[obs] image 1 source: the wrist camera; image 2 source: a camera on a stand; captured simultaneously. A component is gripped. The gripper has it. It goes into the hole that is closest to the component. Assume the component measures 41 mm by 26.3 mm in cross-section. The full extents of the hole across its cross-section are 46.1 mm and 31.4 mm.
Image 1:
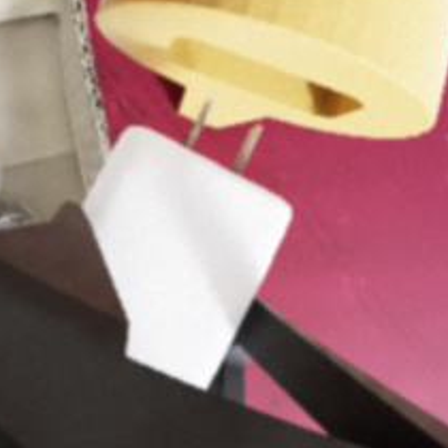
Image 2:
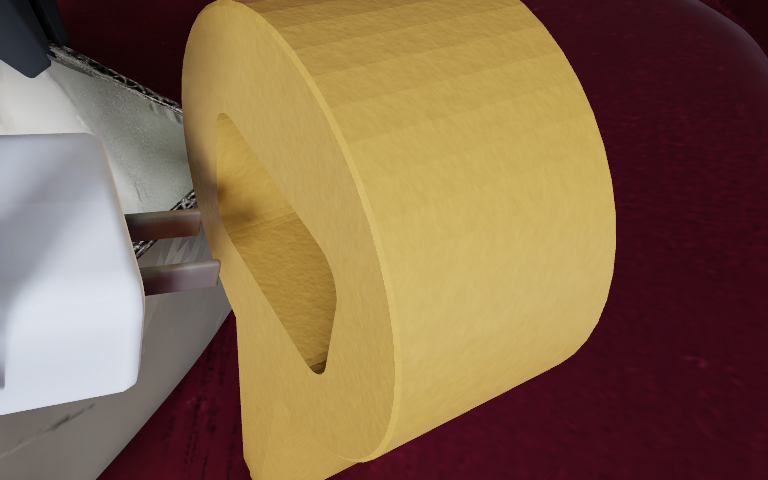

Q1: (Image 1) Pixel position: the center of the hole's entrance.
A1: (260,81)
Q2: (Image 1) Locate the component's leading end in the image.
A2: (233,114)
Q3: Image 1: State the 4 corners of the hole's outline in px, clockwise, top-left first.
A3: (176,31), (373,105), (326,120), (162,60)
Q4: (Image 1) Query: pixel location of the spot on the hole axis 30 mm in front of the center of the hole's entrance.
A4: (219,203)
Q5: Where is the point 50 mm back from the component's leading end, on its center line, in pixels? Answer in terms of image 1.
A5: (133,310)
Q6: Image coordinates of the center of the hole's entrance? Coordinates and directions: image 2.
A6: (268,242)
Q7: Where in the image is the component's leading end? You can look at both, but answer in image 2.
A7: (209,246)
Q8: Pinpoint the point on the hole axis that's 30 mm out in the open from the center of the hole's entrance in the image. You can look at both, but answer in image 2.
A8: (98,298)
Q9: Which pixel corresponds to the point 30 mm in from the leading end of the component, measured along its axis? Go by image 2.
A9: (20,266)
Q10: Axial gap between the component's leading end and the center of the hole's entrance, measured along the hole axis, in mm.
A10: 9.6 mm
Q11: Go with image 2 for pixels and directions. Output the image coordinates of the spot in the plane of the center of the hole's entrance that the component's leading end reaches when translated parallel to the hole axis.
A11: (259,230)
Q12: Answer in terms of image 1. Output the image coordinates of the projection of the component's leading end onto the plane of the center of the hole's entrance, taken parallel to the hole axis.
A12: (246,76)
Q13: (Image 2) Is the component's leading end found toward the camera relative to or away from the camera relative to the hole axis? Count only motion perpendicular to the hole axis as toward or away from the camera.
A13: away
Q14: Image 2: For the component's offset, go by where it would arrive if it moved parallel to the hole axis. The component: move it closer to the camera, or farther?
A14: Closer
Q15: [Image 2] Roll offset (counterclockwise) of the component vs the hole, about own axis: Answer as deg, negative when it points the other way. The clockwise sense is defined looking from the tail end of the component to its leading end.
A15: 0
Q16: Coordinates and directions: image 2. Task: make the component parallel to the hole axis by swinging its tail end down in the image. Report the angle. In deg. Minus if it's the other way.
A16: 11
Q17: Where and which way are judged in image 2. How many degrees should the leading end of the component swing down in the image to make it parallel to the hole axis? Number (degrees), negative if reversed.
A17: -11
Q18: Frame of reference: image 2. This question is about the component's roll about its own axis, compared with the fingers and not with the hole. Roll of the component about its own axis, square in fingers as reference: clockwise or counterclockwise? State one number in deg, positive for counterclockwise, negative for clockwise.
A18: 12
